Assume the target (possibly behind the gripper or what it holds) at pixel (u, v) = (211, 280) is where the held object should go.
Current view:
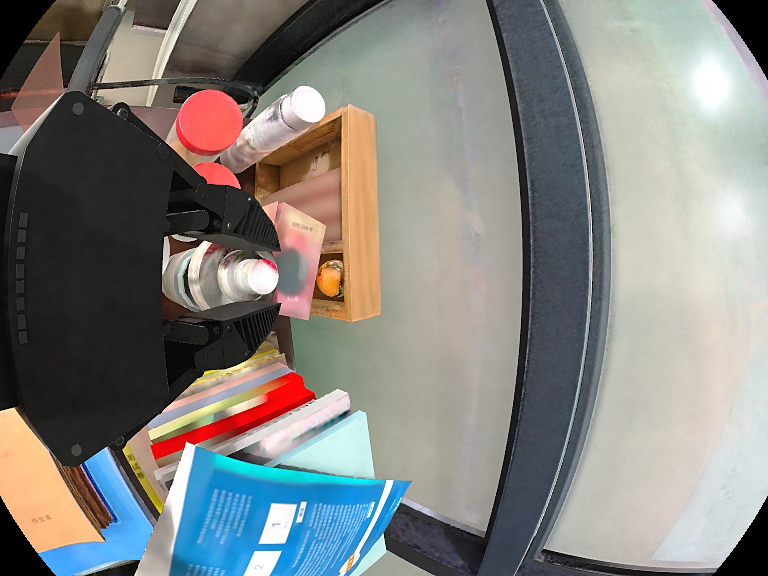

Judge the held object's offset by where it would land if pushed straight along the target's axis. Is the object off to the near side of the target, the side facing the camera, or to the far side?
near
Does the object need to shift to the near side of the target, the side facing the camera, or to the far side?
far
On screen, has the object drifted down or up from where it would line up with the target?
Up
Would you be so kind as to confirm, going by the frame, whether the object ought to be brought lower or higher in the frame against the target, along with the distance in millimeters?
Lower, 4.4 mm
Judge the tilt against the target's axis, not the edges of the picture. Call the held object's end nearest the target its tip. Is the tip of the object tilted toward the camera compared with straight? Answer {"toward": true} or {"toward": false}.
{"toward": true}
